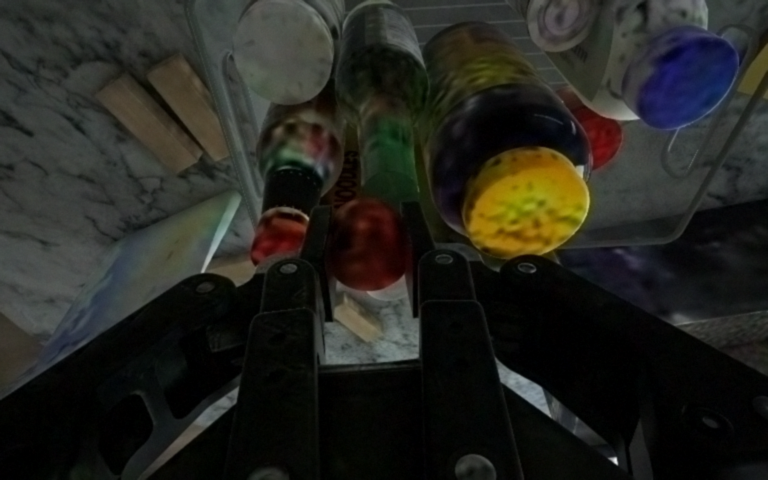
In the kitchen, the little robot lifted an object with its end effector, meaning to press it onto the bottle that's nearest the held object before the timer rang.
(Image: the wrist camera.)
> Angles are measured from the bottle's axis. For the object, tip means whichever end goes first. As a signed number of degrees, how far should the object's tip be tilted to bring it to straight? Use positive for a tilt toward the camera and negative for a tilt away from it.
+5°
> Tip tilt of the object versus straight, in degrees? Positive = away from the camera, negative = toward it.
+5°
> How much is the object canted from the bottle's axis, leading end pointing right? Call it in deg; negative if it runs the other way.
-1
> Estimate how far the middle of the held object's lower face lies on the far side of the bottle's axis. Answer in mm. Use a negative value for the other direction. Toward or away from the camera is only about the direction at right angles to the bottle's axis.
1.3
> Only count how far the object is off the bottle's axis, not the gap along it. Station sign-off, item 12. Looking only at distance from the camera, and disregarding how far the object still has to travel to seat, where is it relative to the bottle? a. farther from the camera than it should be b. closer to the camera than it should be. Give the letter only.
a
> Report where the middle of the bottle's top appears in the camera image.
(390, 195)
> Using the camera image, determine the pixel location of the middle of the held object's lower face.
(366, 228)
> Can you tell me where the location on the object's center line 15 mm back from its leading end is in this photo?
(367, 256)
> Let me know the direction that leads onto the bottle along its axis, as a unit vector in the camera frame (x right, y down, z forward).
[-0.04, -0.67, 0.74]
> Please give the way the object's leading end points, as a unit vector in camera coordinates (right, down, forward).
[-0.05, -0.60, 0.80]
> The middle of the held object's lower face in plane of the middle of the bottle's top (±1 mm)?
No
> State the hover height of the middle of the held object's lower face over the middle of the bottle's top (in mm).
16.3 mm
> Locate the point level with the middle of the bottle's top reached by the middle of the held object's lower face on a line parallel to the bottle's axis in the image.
(366, 199)
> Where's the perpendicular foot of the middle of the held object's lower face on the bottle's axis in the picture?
(392, 224)
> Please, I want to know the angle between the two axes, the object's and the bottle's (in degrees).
5°
